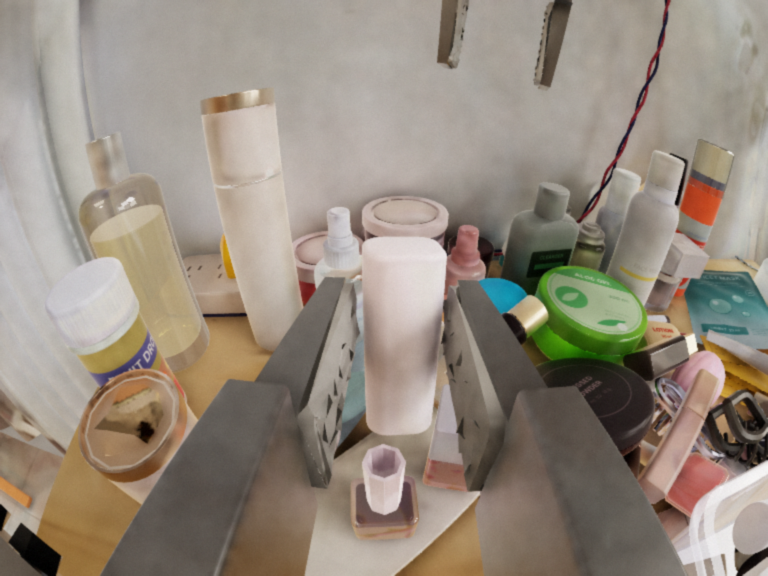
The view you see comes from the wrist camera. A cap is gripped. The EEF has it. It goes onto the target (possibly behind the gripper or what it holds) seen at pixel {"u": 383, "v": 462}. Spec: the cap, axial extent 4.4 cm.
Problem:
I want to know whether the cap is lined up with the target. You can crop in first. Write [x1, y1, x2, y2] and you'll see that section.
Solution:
[200, 200, 540, 540]
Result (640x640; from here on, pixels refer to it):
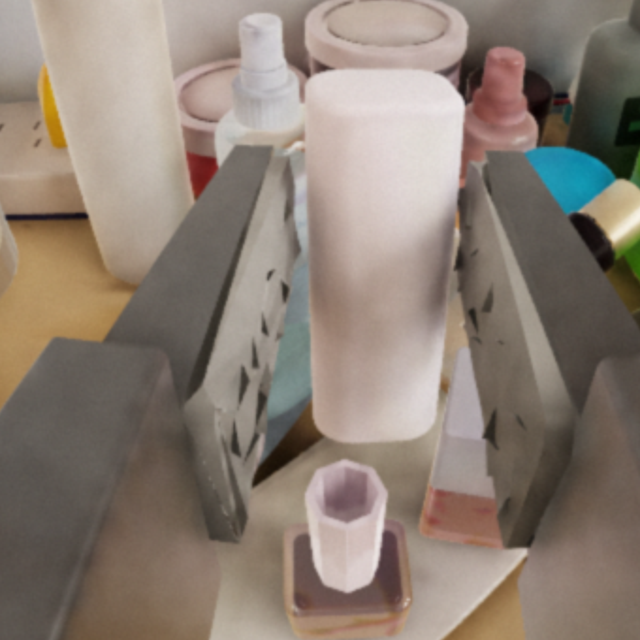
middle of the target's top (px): [346, 494]
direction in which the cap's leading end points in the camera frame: [0.00, 0.93, 0.37]
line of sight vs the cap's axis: 47°
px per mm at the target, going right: 5.8
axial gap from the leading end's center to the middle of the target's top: 31.2 mm
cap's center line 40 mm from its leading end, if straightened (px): [382, 158]
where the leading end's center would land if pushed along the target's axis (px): [367, 495]
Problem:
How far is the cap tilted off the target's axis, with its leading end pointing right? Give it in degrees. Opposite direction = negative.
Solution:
0
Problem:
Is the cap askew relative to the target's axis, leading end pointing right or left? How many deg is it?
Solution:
0°
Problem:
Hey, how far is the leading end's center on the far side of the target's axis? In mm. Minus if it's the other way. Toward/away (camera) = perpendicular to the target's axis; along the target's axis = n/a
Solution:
-0.3
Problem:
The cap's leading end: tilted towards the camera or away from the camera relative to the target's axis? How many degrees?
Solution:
towards, 14°
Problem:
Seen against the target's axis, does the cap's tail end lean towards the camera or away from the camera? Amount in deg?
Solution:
away, 14°
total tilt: 14°
